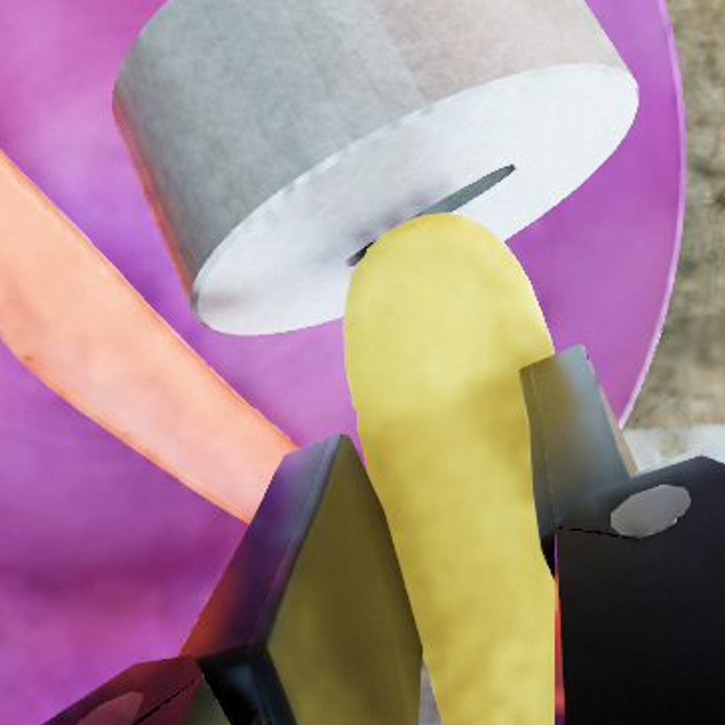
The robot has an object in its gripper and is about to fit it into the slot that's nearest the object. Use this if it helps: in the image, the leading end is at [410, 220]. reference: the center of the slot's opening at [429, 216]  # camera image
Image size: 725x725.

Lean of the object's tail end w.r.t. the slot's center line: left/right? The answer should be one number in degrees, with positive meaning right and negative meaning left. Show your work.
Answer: Leading end at [410, 220]
30 mm back along its center line: [487, 492]
If it were straight, that would be at [538, 470]
The difference has a component of 55.2 px left
At about 9.96 px/mm, that's 55.2 / 9.96 = 5.5 mm
Its tail end leans asin(5.5 / 30) = 11° that way, so its leading end points right
Final answer: -11
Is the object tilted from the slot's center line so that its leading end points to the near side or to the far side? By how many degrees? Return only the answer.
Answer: far side, 1°
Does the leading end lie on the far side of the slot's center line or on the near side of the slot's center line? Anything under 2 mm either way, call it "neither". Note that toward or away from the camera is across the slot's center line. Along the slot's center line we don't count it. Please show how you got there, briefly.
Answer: Leading end at [410, 220], slot at [429, 216]
Gap along the axis ≈ 1.3 mm
Pushed straight in, it lands at [405, 210]
Its miss has a component of 16.3 px to the near side
Scale that way ≈ 2.67 px/mm
Offset = 16.3 / 2.67 = 6.1 mm
Final answer: near side
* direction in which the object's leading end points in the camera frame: [-0.29, -0.89, 0.36]
